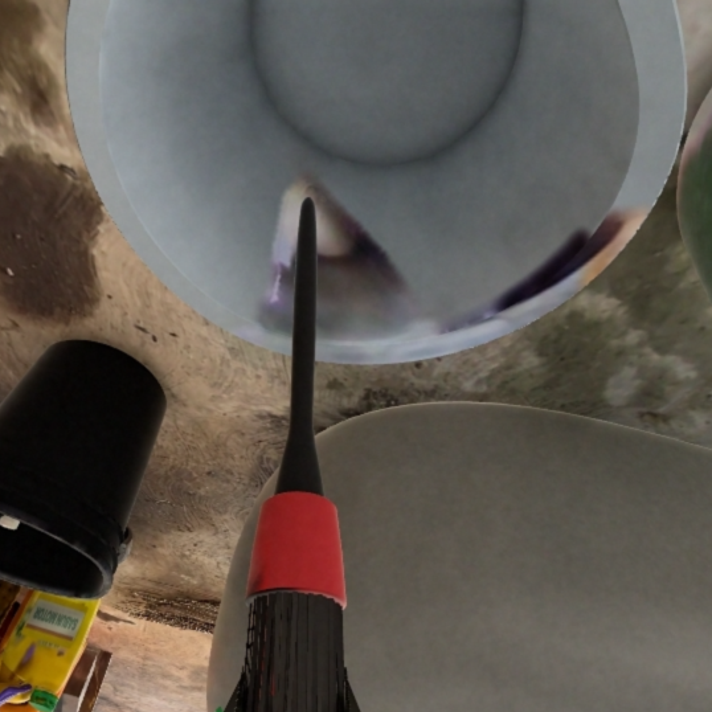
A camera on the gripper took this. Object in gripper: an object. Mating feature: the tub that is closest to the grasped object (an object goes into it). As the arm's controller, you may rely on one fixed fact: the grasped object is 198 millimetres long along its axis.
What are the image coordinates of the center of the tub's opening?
[347, 161]
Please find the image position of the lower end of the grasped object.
[308, 200]
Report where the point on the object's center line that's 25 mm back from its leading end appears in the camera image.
[306, 243]
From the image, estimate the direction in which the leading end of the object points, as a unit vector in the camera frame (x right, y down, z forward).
[0.03, -0.81, 0.59]
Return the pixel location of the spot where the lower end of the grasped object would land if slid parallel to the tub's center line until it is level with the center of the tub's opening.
[315, 179]
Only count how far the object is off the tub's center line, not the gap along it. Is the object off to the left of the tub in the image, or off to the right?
It's off to the left.
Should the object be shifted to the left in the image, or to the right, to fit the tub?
It should be shifted to the right.
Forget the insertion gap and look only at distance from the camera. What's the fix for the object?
Move it toward the camera.
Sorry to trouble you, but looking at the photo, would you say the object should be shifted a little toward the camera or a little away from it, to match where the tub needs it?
toward
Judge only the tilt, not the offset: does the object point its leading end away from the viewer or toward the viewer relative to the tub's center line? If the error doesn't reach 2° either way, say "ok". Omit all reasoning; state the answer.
Toward
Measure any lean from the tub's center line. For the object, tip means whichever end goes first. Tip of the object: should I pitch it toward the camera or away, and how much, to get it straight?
Away, 4°
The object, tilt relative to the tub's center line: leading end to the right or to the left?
Left
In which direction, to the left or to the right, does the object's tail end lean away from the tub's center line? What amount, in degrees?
11° right
